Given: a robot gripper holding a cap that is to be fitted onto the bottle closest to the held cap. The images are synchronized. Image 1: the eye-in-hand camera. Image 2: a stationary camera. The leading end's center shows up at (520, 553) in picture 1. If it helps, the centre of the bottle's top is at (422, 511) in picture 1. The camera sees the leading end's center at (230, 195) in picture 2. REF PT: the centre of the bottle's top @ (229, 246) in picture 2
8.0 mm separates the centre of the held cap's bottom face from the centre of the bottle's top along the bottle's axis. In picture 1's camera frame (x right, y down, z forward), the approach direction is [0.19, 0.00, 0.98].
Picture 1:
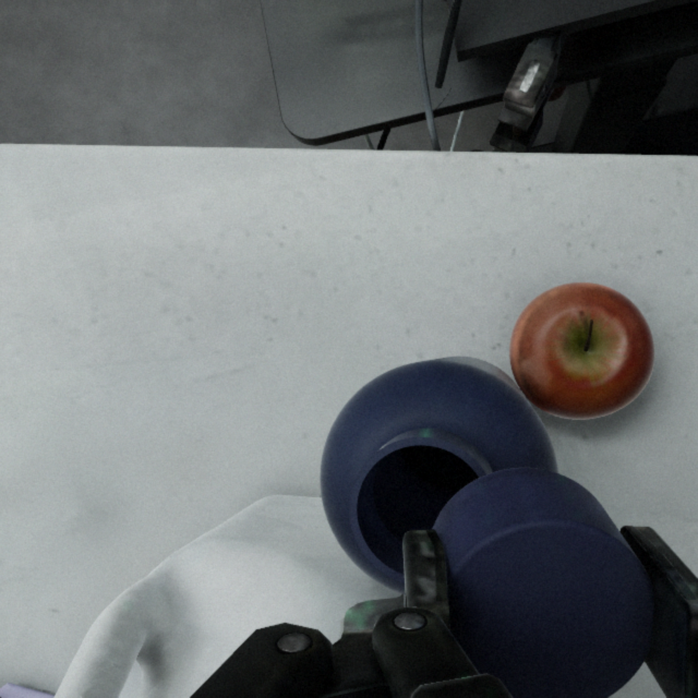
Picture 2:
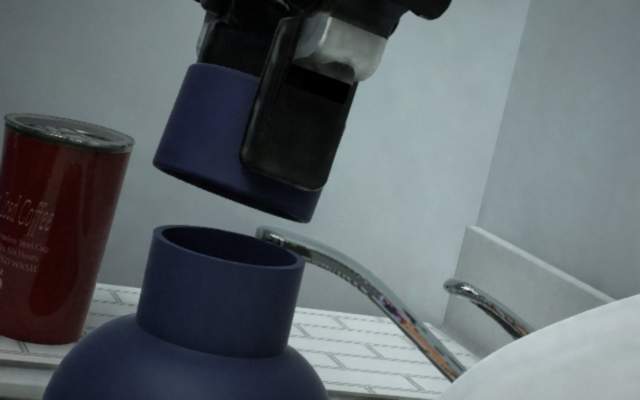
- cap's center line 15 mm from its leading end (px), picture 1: (533, 588)
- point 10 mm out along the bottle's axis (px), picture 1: (418, 521)
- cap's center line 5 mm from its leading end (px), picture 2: (237, 176)
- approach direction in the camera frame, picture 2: [-0.22, 0.96, 0.15]
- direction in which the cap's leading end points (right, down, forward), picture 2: [-0.35, 0.93, -0.08]
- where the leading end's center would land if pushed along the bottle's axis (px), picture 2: (223, 225)
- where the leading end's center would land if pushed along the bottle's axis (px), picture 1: (519, 544)

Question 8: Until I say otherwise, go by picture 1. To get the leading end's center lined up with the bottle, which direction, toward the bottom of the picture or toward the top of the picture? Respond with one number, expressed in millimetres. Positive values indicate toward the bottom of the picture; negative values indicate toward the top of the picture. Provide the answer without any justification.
-6.8

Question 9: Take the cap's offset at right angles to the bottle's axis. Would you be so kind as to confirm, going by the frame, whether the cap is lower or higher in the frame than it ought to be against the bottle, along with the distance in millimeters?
Lower, 6.8 mm

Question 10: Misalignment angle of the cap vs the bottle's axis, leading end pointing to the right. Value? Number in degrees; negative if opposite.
-8.3

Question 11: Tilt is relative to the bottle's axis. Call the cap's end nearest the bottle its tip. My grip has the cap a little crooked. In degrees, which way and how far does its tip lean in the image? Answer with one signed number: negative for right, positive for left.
8.3°

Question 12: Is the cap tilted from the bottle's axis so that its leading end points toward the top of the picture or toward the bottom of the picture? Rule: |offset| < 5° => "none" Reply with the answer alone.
up

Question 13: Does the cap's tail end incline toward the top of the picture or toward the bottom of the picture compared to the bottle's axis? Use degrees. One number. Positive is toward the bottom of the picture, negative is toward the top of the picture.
+12.8

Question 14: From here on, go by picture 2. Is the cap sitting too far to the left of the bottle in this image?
Yes

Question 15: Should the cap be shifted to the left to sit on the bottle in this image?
No

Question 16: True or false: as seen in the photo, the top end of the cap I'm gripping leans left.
False

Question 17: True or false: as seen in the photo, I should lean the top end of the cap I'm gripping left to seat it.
True
